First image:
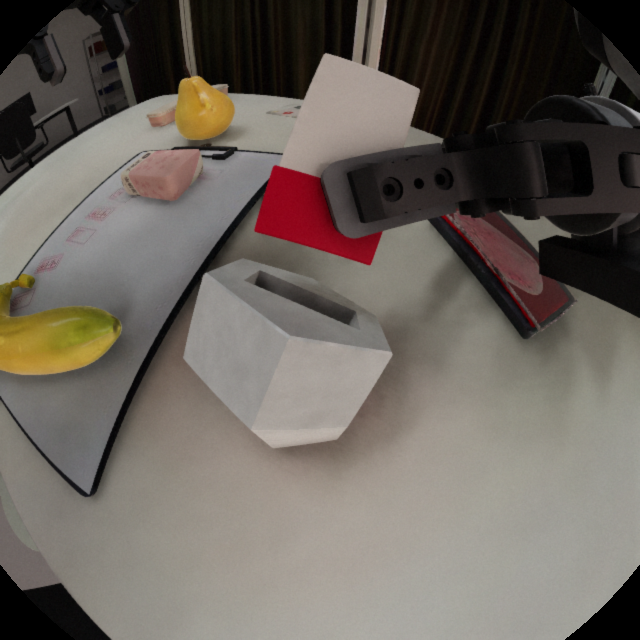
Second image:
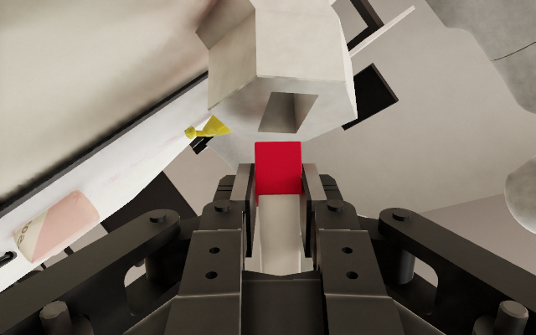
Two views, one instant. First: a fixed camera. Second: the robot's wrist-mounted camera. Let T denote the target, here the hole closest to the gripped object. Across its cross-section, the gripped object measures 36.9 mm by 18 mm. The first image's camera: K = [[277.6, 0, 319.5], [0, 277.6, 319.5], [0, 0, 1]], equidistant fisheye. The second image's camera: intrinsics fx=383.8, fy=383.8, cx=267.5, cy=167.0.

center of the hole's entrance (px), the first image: (305, 297)
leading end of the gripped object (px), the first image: (312, 244)
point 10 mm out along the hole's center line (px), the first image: (317, 269)
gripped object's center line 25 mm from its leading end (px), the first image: (335, 172)
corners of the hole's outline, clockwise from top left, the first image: (243, 280), (260, 270), (355, 311), (360, 330)
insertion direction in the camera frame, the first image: [-0.40, 0.86, 0.32]
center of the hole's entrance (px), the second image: (285, 115)
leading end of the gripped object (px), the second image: (275, 153)
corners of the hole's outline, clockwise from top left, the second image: (271, 91), (319, 94), (295, 133), (257, 131)
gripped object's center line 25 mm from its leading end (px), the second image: (277, 211)
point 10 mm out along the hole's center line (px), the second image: (286, 136)
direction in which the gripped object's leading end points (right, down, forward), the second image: [-0.02, -0.97, 0.22]
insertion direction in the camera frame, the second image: [-0.03, -0.95, 0.32]
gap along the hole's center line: 16.1 mm
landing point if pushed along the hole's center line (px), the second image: (274, 119)
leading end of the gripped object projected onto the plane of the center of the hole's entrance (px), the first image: (293, 288)
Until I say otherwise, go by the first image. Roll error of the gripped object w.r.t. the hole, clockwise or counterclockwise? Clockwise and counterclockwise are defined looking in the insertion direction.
counterclockwise
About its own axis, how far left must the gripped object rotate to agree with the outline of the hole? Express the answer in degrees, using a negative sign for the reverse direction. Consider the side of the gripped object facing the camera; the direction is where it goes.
8
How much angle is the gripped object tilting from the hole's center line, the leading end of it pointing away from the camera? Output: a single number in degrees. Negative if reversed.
1
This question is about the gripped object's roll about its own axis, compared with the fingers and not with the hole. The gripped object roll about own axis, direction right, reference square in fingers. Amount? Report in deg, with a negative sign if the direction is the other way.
-3
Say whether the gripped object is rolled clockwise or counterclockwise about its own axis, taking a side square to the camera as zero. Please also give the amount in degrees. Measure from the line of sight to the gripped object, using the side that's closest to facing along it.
5° counterclockwise
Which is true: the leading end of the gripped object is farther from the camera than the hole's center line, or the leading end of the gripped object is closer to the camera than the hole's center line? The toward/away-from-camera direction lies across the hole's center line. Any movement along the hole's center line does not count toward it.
farther
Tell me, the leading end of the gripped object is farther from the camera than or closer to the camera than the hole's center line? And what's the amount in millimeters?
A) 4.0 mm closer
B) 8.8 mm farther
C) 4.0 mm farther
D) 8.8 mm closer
C
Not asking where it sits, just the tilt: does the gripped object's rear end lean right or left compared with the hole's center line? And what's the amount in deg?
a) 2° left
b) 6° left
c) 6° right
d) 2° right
b
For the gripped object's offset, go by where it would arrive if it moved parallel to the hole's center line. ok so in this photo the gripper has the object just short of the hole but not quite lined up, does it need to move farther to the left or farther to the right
farther to the right
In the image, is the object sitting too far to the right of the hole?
No
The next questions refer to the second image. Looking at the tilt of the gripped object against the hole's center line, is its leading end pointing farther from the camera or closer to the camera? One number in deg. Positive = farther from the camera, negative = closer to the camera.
-6
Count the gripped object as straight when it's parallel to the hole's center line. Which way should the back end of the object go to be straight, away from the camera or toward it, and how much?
Toward the camera, 6 degrees.
